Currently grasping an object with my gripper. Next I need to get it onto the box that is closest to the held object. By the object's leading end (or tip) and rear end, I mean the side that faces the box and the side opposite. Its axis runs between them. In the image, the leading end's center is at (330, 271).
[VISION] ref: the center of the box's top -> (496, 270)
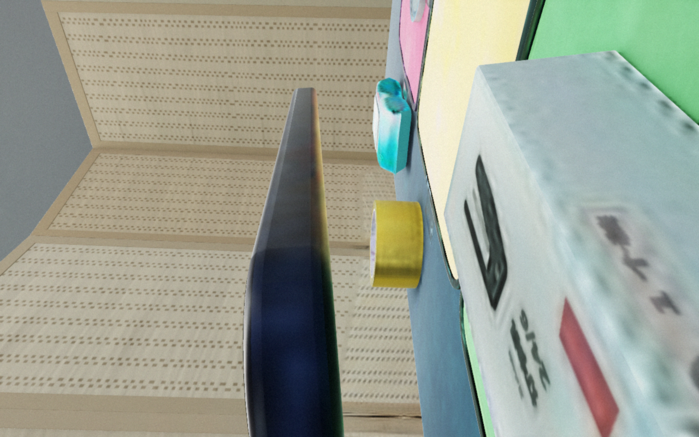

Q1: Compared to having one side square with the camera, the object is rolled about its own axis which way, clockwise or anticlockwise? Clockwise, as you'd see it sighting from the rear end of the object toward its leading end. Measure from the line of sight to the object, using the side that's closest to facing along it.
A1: clockwise
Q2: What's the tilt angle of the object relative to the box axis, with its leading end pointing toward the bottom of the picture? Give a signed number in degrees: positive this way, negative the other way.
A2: -7
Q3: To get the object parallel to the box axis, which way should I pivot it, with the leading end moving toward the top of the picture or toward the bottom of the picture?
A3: down
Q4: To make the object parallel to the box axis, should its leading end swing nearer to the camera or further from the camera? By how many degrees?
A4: nearer, 1 degree
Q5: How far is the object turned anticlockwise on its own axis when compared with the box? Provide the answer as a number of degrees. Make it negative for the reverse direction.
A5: 17
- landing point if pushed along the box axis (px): (488, 277)
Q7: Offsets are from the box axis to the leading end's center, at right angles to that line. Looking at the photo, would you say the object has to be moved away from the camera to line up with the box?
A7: No
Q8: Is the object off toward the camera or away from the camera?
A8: away from the camera
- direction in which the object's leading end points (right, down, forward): [1.00, -0.08, 0.05]
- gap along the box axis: 44 mm
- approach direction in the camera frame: [1.00, 0.04, 0.02]
